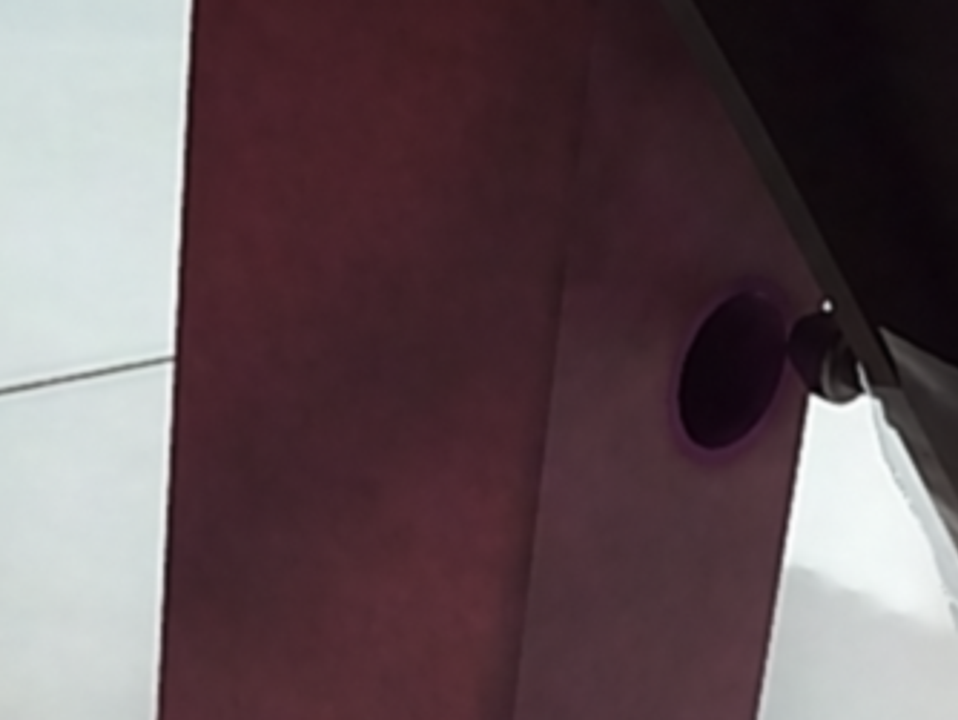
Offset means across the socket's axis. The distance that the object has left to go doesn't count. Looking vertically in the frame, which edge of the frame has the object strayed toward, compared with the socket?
The top edge
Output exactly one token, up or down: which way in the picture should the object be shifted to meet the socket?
down
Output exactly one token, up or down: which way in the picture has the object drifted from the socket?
up
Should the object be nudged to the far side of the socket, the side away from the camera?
No
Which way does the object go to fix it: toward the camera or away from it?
Toward the camera, 2.5 mm.
